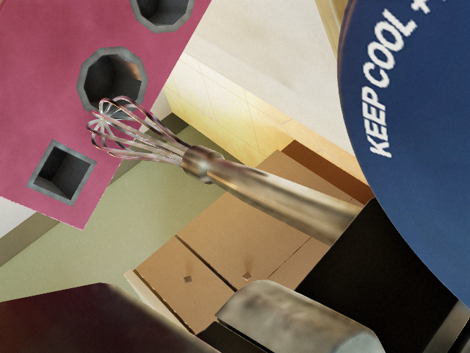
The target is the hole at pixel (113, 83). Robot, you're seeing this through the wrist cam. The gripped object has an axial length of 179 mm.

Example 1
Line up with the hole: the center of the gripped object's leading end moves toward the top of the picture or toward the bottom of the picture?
Up

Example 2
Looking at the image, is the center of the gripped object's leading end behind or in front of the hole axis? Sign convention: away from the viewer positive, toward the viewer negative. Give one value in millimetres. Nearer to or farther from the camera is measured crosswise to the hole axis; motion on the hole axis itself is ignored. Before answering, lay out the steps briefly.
Leading end at x=103, y=119, hole at x=113, y=83
Gap along the axis ≈ 15.7 mm
Pushed straight in, it lands at x=87, y=111
Its miss has a component of 13.8 px toward the viewer
Scale that way ≈ 2.7 px/mm
Offset = 13.8 / 2.7 = 5.1 mm
Final answer: -5.1
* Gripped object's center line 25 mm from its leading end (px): x=138, y=135
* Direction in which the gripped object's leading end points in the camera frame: [-0.61, -0.27, 0.75]
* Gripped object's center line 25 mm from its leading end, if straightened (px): x=132, y=133
